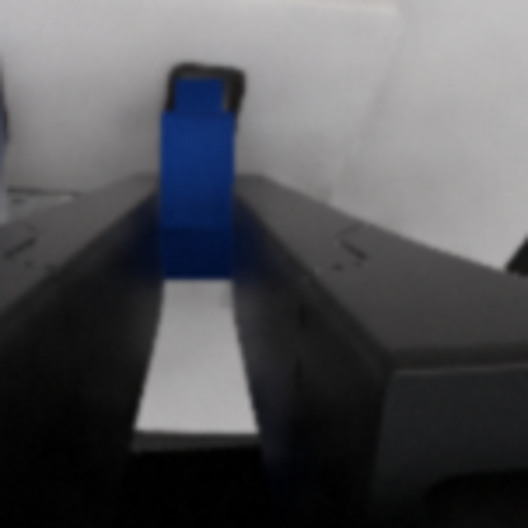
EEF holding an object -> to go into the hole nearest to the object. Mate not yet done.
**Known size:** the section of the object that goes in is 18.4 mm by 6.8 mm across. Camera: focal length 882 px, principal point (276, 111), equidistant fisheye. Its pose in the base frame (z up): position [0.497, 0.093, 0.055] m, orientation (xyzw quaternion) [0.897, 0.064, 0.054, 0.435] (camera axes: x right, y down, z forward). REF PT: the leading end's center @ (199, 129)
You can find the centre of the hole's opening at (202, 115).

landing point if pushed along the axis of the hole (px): (200, 115)

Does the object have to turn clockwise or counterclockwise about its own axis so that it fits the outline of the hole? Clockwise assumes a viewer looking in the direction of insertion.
clockwise

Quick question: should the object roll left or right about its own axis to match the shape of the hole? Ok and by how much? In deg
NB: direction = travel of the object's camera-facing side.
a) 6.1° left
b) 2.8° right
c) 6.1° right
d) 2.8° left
c

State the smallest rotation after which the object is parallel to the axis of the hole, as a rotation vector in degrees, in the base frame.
[16, 2, 0]

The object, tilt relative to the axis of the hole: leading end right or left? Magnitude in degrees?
0.4° right

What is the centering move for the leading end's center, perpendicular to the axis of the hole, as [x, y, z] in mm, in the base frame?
[0.3, 0.2, 0.0]
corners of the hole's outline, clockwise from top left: (182, 72), (234, 75), (219, 153), (173, 150)

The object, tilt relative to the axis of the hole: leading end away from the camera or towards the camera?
away
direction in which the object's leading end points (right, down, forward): [-0.05, -0.59, 0.81]

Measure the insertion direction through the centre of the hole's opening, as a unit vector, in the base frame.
[0.00, 0.00, -1.00]
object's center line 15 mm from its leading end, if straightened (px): (199, 214)

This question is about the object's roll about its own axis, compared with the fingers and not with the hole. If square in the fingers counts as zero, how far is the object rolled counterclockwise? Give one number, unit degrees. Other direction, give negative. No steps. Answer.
0.0
